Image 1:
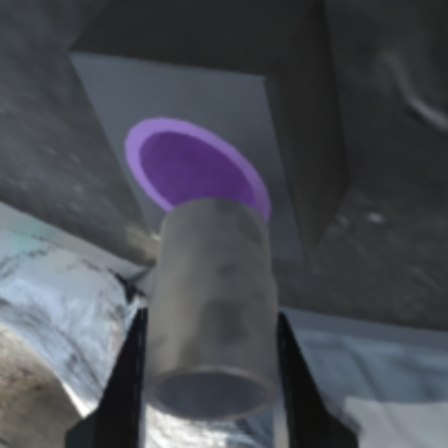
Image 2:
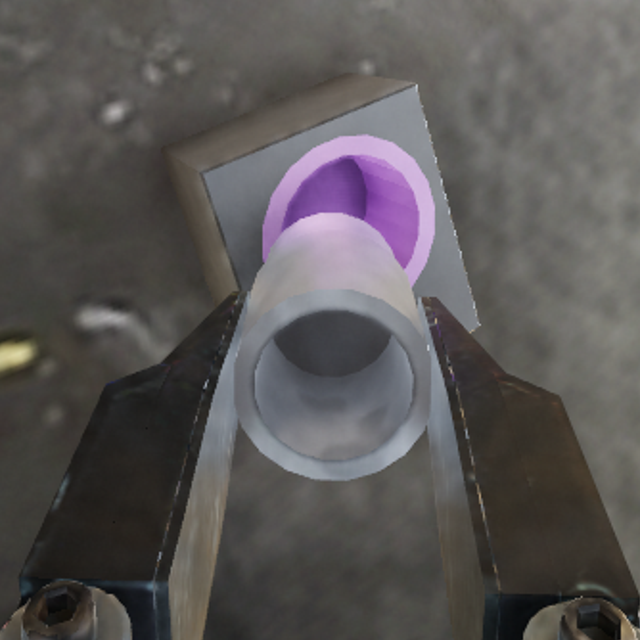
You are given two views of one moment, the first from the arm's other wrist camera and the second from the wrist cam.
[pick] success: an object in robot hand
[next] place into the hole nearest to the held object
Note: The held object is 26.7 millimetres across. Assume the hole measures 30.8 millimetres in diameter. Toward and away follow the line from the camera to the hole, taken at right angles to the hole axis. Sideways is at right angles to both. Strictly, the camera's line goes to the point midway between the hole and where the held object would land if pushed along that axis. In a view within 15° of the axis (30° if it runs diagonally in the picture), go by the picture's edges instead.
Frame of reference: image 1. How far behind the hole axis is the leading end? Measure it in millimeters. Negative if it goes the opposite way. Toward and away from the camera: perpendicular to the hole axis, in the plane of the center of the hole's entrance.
-7.0
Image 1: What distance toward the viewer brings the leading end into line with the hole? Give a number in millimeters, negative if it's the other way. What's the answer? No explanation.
-7.0
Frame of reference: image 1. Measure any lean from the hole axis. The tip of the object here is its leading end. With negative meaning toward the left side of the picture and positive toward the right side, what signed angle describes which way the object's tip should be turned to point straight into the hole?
+23°
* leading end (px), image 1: (214, 231)
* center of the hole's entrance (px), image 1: (196, 181)
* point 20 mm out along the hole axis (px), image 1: (156, 243)
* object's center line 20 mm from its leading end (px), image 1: (212, 308)
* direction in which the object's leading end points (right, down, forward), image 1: [-0.01, -0.85, 0.52]
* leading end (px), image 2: (330, 277)
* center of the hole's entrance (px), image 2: (352, 231)
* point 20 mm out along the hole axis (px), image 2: (404, 259)
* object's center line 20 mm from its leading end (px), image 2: (332, 323)
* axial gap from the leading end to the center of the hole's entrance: 13.0 mm
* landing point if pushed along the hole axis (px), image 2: (301, 257)
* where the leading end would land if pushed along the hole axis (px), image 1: (239, 190)
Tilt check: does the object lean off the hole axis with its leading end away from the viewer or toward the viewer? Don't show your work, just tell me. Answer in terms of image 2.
away
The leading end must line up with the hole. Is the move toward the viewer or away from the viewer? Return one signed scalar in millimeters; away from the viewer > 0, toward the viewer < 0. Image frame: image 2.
7.1
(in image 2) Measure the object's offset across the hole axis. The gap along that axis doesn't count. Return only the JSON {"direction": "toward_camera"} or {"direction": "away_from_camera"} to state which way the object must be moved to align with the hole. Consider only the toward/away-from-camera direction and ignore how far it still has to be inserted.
{"direction": "away_from_camera"}
